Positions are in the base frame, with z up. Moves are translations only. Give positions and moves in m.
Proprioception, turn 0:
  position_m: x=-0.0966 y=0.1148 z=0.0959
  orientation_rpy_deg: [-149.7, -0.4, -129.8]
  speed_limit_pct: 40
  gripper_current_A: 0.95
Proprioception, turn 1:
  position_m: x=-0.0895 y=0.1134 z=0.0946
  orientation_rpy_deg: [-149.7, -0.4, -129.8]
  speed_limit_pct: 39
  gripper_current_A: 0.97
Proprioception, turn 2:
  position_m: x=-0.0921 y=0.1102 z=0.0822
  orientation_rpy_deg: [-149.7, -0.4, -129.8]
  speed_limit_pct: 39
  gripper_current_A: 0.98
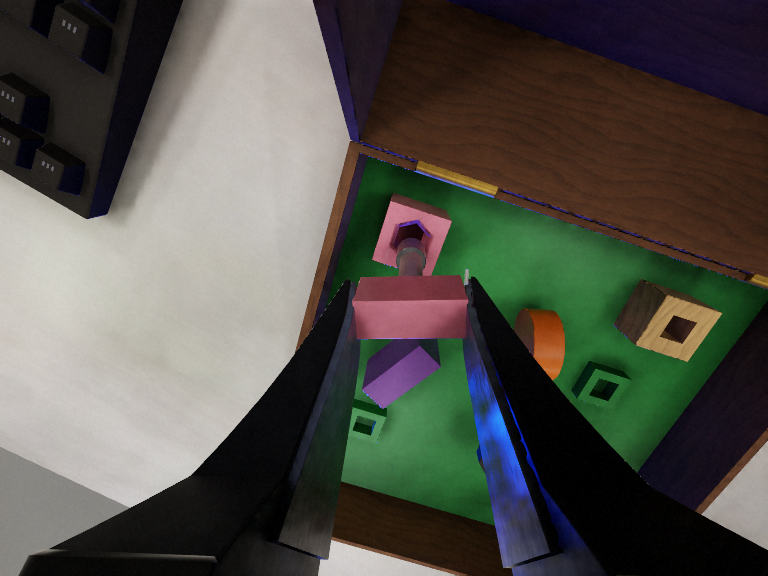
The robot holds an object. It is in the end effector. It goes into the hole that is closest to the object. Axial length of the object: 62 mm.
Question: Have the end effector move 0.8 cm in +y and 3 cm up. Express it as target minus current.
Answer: x=0.0000 y=0.0080 z=0.0300
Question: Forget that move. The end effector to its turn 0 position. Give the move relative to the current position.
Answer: x=-0.0045 y=0.0046 z=0.0137
